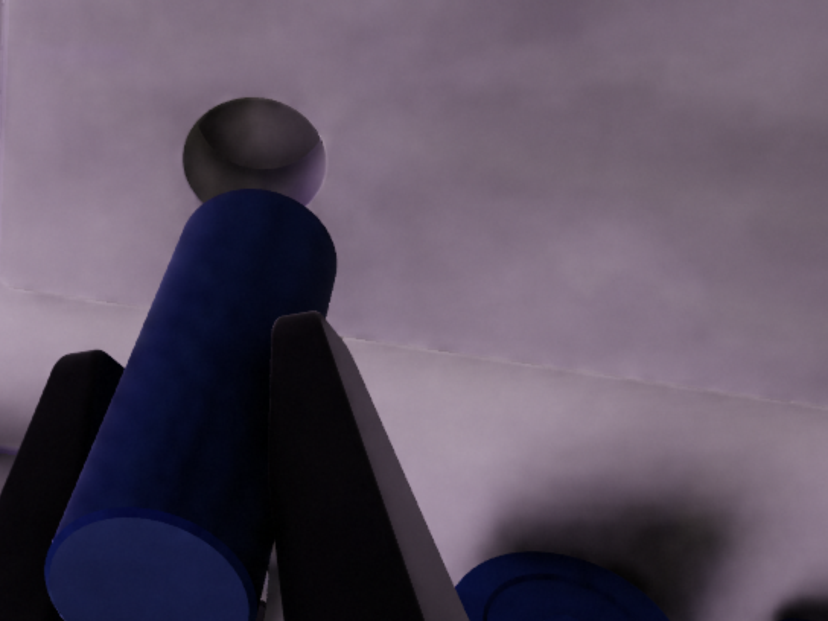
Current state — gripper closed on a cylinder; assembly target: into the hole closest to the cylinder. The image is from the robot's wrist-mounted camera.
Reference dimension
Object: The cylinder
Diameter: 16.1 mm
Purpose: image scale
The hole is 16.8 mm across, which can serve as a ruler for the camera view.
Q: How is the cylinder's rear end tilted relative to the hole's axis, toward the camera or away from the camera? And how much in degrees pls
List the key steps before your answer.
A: If it were straight, the cylinder would be seen about 32° from end-on
It's seen about 32° from end-on
Its rear end leans 32 - 32 = 0°
Answer: 0°
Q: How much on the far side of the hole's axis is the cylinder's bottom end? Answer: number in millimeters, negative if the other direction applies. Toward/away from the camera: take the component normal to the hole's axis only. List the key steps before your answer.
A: Leading end at [258, 256], hole at [254, 162]
Gap along the axis ≈ 27.4 mm
Pushed straight in, it lands at [273, 132]
Its miss has a component of 32.6 px toward the camera
Scale that way ≈ 7.5 px/mm
Offset = 32.6 / 7.5 = 4.3 mm
Answer: -4.3
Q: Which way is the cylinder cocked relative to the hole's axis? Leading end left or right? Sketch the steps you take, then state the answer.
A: Leading end at [258, 256]
30 mm back along its center line: [199, 437]
If it were straight, that would be at [234, 445]
The difference has a component of 35.7 px left
At about 11.89 px/mm, that's 35.7 / 11.89 = 3.0 mm
Its rear end leans asin(3.0 / 30) = 6° that way, so its leading end points right
Answer: right
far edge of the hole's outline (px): [246, 223]
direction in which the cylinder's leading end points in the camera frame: [0.24, -0.51, 0.83]
